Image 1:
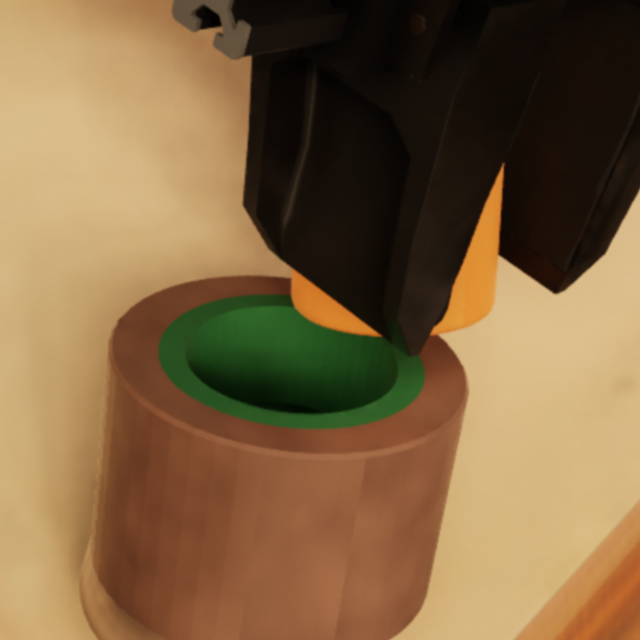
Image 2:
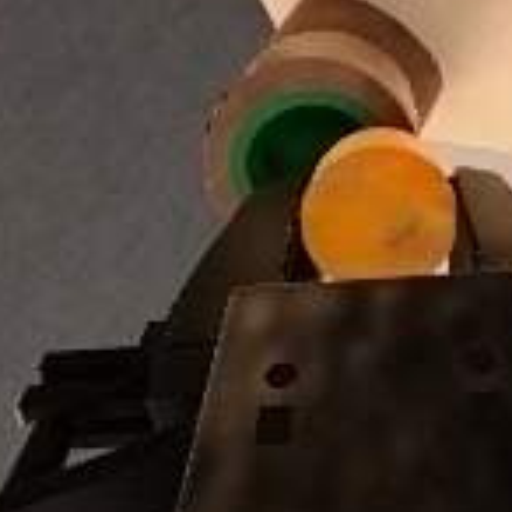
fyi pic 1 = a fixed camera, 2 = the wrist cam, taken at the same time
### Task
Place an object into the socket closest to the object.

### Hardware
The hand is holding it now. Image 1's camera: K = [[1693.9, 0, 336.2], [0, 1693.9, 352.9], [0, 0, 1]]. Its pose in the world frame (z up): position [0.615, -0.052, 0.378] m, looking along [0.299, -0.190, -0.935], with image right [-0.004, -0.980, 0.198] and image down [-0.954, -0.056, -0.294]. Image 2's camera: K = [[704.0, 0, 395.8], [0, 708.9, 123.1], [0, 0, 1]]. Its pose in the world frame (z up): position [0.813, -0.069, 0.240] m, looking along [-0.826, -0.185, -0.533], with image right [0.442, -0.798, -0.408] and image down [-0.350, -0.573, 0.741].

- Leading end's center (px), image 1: [391, 305]
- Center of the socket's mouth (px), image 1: [290, 356]
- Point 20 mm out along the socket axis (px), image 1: [311, 214]
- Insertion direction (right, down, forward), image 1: [-0.14, 0.87, 0.47]
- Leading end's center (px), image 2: [379, 189]
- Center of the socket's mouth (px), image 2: [312, 165]
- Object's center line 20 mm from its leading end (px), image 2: [379, 214]
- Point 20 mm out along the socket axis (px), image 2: [300, 204]
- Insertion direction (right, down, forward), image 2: [-0.01, -0.30, 0.95]
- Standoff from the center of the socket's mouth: 5.3 mm
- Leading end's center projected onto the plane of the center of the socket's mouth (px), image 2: [379, 180]
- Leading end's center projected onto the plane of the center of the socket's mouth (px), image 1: [384, 340]

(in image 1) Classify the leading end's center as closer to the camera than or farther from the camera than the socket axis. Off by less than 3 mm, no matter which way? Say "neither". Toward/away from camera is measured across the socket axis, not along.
Farther

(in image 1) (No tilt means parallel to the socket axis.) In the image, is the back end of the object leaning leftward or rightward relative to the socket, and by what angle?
Leftward, 7°

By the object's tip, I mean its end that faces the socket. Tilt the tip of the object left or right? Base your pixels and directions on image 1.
Left

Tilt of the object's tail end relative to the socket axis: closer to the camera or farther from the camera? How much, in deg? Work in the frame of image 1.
Farther, 8 degrees

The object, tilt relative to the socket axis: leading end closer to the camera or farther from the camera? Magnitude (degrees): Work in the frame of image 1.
Closer, 8 degrees

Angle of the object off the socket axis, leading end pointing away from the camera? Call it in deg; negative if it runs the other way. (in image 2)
10

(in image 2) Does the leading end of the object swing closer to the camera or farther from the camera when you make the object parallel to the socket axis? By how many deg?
Closer, 10 degrees
